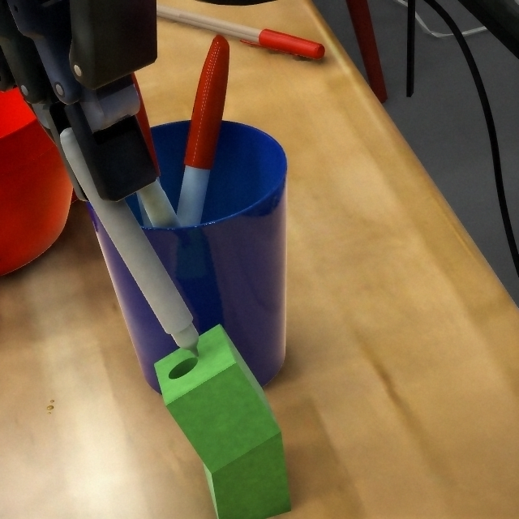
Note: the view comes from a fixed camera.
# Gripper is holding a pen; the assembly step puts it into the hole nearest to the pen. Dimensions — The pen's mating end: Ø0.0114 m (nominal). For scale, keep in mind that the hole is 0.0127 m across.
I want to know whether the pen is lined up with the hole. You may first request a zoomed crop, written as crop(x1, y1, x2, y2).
crop(120, 270, 270, 420)
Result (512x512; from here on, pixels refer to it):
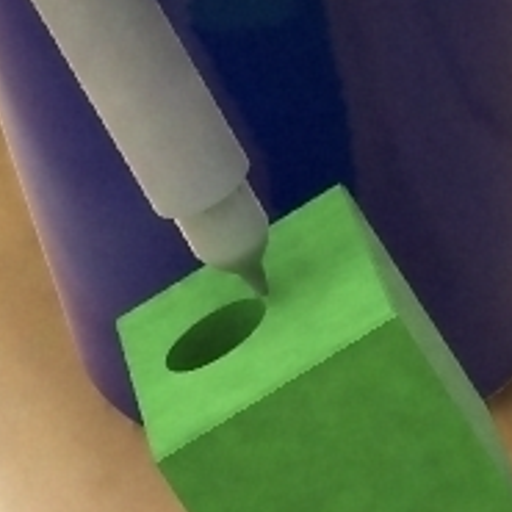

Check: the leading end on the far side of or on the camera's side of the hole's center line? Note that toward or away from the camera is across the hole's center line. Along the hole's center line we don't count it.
far side
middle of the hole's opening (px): [215, 335]
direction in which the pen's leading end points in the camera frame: [0.43, 0.80, 0.41]
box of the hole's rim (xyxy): [165, 298, 265, 372]

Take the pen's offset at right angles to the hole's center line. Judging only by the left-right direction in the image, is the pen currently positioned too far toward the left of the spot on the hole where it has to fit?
No
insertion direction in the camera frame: [0.50, 0.80, 0.34]

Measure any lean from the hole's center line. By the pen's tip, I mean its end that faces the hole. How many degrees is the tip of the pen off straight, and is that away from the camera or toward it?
5°, away from the camera

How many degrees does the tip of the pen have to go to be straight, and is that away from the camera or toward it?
5°, toward the camera
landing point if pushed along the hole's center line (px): [266, 295]
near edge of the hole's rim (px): [227, 353]

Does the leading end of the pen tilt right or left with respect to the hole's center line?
left
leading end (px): [265, 294]
